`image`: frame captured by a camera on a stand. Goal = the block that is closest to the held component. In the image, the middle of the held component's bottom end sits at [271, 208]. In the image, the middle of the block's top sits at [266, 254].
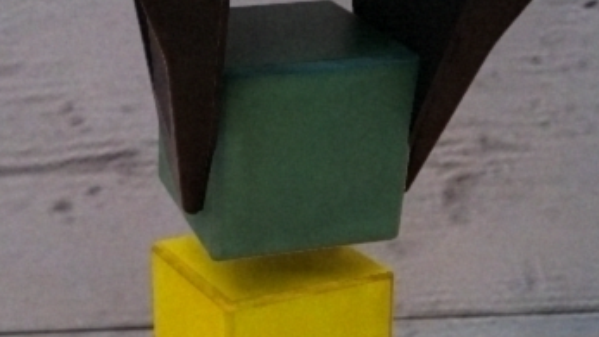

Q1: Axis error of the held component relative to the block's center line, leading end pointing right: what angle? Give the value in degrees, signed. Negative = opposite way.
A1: -4

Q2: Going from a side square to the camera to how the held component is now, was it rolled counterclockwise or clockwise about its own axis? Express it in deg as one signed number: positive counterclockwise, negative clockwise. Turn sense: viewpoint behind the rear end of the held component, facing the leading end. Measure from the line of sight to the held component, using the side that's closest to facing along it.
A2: 23

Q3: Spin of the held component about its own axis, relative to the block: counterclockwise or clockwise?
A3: Clockwise

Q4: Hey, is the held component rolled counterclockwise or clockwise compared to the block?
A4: Clockwise

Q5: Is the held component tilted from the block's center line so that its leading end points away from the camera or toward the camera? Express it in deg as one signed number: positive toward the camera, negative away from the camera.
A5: -8

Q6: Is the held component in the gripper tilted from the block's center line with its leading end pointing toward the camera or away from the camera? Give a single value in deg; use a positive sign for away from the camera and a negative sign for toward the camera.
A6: 8

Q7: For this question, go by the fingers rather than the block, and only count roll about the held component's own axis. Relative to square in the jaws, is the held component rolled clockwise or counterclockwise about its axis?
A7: Counterclockwise

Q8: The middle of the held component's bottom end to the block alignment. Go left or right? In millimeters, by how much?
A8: 0.8 mm left
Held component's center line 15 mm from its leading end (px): [276, 120]
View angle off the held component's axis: 63 degrees
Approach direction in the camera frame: [0.05, 0.96, 0.28]
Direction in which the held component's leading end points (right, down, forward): [0.01, 0.91, 0.41]

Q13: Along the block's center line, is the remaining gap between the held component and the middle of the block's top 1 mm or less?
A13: No
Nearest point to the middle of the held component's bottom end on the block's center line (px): [266, 208]
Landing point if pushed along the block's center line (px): [271, 254]
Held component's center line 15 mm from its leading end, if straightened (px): [270, 116]
